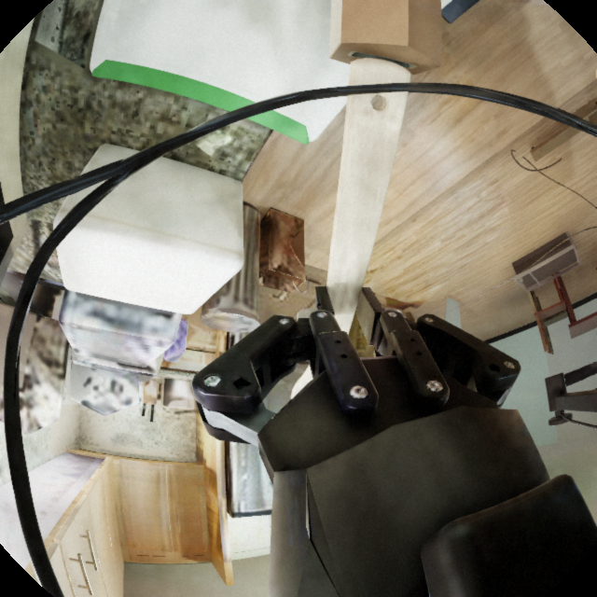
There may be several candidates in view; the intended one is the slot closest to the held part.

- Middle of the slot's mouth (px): (383, 59)
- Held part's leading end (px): (382, 60)
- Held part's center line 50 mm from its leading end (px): (369, 161)
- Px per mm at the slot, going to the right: 2.2
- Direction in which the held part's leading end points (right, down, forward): [0.05, -0.74, -0.67]
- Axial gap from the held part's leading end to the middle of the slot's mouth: 2.0 mm
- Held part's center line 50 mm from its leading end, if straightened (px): (374, 164)
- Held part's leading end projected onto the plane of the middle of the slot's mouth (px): (383, 56)
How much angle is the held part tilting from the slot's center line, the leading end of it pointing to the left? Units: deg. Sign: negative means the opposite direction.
-3
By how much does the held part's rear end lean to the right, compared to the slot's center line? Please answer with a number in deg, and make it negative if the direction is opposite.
-3
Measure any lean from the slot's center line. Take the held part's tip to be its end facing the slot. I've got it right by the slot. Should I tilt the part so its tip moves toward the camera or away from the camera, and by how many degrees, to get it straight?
Tip away from the camera, 7°
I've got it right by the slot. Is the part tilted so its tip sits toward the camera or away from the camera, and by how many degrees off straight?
Tip toward the camera, 7°
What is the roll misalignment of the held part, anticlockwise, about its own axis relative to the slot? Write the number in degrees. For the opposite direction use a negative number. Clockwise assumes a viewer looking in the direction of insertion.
0
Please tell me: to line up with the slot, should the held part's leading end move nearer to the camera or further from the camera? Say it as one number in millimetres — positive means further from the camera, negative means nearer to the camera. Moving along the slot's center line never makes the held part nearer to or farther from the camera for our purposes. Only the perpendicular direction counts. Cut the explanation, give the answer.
5.7
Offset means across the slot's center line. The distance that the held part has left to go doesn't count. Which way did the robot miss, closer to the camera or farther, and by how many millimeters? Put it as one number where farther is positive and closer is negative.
-5.7 mm
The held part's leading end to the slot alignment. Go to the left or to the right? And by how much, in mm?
Right, 0.2 mm
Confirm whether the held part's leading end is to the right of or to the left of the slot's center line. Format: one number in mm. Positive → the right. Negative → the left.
-0.2
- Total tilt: 8 degrees
